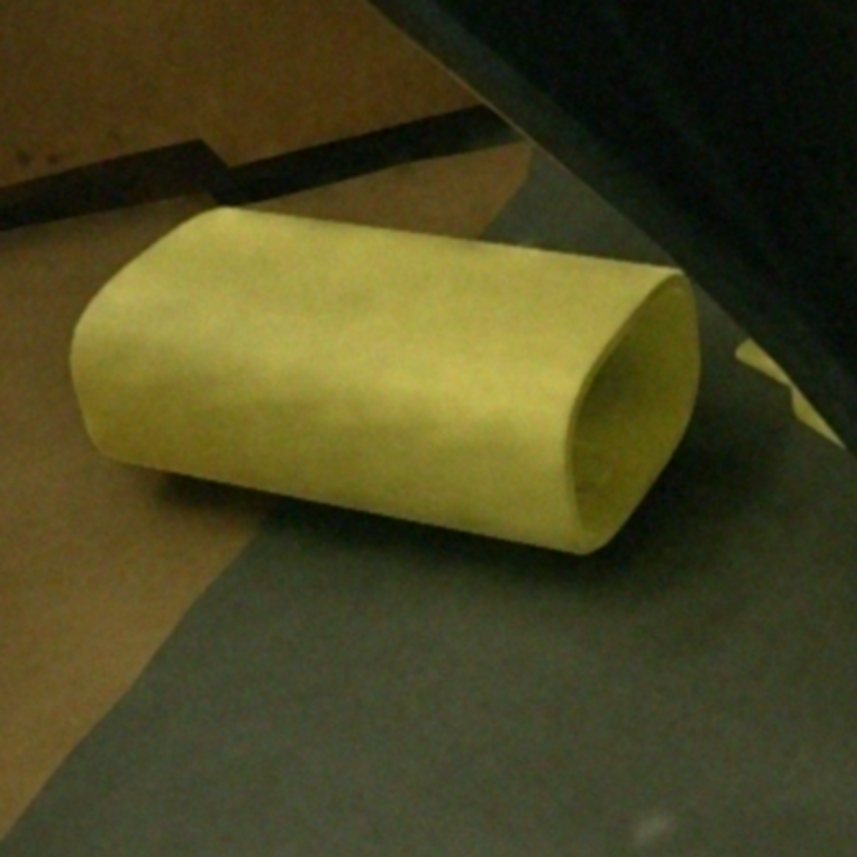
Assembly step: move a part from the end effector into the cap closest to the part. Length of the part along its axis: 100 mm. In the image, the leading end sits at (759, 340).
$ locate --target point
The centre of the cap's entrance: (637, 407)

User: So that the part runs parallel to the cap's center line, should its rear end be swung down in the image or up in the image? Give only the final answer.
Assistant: up
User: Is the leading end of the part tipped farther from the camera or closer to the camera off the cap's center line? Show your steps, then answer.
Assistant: If it were straight, the part would be seen about 71° from end-on
It's seen about 54° from end-on
Its rear end leans 71 - 54 = 17° closer to the camera, so its leading end points farther from the camera
Final answer: farther
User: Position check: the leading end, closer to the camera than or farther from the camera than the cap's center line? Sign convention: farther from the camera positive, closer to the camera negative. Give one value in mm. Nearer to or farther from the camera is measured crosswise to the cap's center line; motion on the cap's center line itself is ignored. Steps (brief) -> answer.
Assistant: Leading end at (759, 340), cap at (637, 407)
Gap along the axis ≈ 11.7 mm
Pushed straight in, it lands at (601, 315)
Its miss has a component of 50.8 px closer to the camera
Scale that way ≈ 5.59 px/mm
Offset = 50.8 / 5.59 = 9.1 mm
Final answer: -9.1
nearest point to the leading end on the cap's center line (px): (786, 432)
